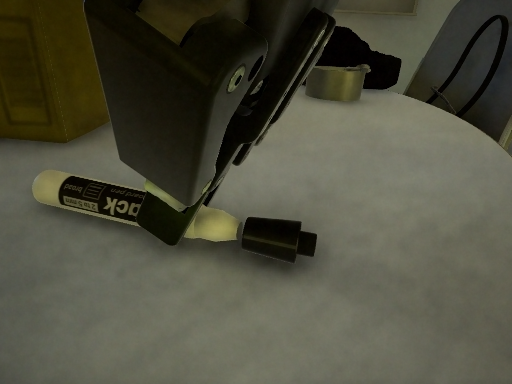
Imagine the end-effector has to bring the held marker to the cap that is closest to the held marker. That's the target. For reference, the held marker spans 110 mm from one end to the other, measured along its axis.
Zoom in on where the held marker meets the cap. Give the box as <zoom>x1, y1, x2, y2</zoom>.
<zoom>170, 180, 270, 280</zoom>
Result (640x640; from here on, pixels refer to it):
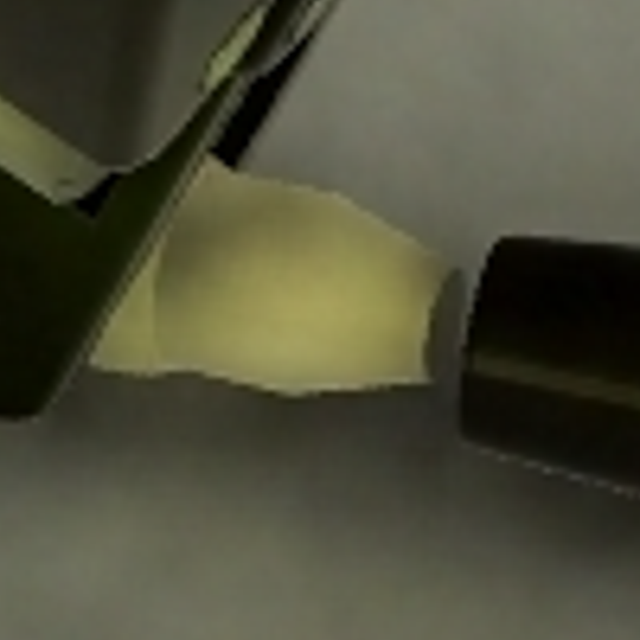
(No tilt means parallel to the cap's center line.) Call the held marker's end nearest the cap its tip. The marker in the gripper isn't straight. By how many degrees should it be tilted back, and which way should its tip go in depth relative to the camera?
4.3°, tip away from the camera
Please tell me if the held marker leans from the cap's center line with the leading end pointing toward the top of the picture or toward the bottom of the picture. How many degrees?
2.8° down
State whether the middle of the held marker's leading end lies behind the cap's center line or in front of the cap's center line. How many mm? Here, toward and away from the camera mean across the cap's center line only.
Can't tell exactly from this view: somewhere between 6 mm in front and 4 mm behind. I'd look again from closer, or from another side.
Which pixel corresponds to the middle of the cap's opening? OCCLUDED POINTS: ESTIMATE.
[491, 341]
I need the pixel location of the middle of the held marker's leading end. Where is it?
[445, 324]
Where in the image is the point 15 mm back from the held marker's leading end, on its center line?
[249, 278]
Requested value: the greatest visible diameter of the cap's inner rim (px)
210
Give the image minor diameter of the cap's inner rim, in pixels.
39
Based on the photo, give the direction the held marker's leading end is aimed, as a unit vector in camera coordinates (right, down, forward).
[0.95, 0.18, -0.26]
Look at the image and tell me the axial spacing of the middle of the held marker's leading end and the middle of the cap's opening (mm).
3
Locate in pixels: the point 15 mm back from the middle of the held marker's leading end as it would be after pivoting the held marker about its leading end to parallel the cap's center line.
[241, 288]
